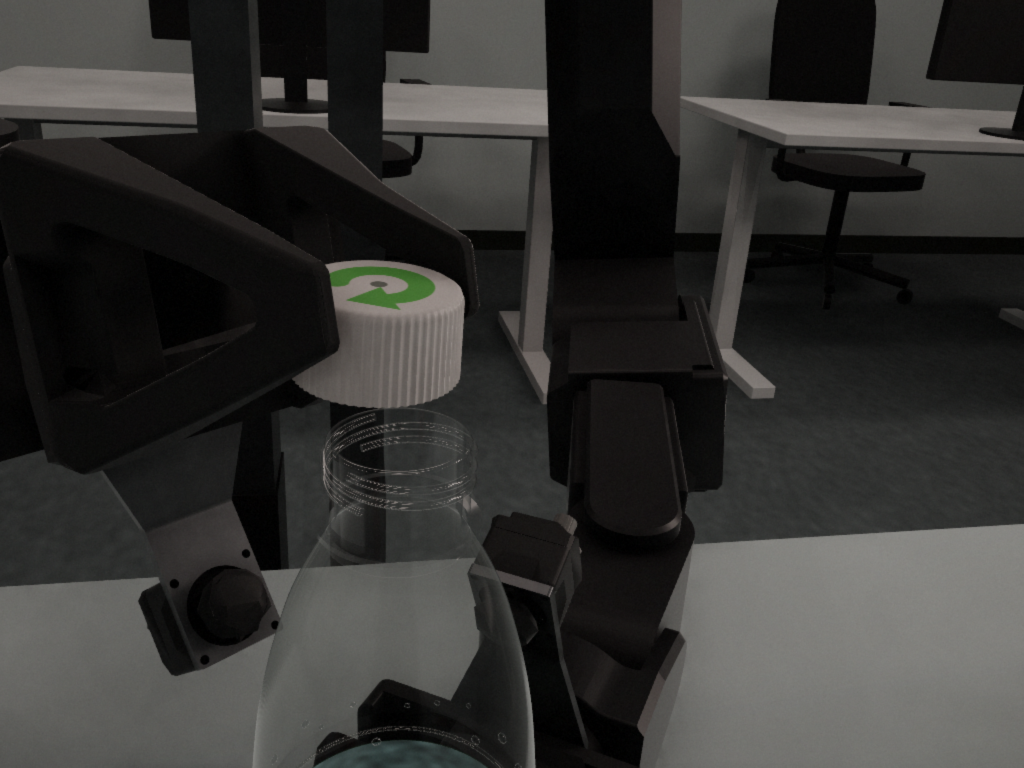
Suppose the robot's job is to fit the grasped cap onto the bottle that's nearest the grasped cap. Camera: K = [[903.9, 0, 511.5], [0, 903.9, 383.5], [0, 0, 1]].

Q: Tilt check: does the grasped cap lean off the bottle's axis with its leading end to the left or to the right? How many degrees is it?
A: Left, 2°
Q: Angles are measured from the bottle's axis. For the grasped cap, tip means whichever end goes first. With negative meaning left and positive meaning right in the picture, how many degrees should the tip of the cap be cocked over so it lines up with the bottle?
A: 2°
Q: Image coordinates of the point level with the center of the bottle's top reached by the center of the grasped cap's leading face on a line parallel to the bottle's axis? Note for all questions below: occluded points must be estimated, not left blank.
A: (375,419)
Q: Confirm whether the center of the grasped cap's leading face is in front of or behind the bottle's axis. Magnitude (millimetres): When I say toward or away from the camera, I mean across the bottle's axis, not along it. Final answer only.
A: Behind, 7.7 mm
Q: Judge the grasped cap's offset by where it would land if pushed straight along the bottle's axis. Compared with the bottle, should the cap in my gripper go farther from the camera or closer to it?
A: It should go closer to the camera.
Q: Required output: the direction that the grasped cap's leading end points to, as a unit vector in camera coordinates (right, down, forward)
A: [-0.09, 0.90, 0.42]
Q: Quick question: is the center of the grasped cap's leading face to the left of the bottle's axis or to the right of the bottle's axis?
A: Left
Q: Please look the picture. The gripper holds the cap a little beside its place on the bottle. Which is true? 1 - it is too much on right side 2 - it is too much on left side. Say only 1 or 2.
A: 2
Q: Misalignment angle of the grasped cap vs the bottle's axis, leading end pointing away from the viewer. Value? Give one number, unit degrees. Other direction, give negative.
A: 1
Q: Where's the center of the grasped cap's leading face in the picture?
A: (376,370)
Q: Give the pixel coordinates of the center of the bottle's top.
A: (399,437)
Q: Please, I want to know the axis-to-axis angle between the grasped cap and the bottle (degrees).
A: 2°
